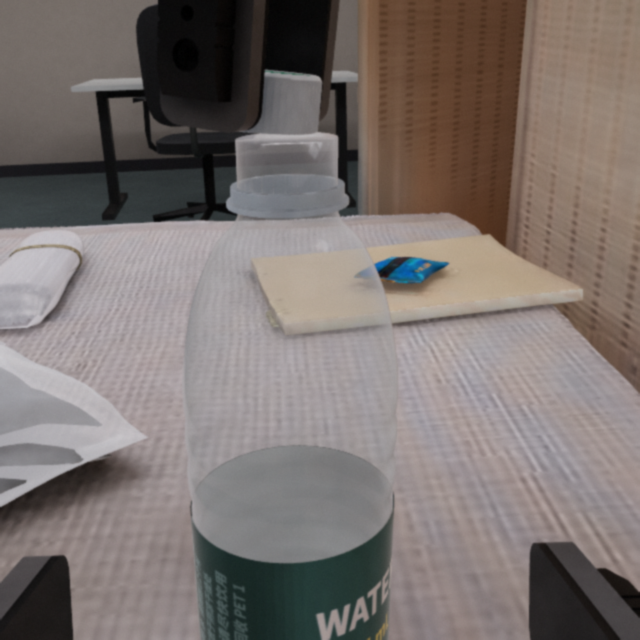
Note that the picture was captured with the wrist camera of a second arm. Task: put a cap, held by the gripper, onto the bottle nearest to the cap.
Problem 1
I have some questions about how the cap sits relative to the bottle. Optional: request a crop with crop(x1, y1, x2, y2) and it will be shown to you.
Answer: crop(120, 0, 390, 270)
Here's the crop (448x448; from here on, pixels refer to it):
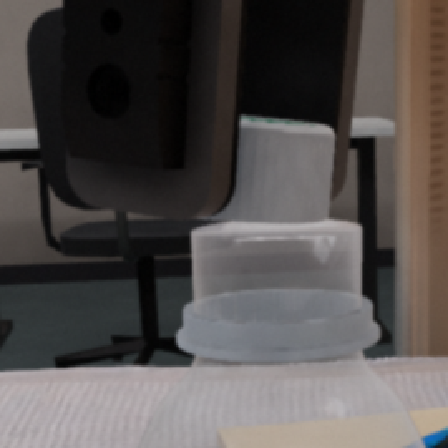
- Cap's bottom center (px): (222, 210)
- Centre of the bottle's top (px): (276, 228)
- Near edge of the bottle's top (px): (279, 240)
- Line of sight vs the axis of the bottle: 83°
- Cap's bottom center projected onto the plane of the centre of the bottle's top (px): (223, 236)
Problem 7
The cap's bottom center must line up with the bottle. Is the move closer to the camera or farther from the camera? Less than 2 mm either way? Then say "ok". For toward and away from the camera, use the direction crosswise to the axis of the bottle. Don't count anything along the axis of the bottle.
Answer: Farther
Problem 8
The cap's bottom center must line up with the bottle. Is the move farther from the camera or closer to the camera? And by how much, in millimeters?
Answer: 7.1 mm farther
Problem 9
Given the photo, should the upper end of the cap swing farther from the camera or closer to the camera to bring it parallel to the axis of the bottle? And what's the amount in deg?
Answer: 1° closer
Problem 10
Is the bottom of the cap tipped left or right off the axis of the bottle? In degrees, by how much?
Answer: 7° left
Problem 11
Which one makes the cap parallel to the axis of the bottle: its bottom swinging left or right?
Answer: Right
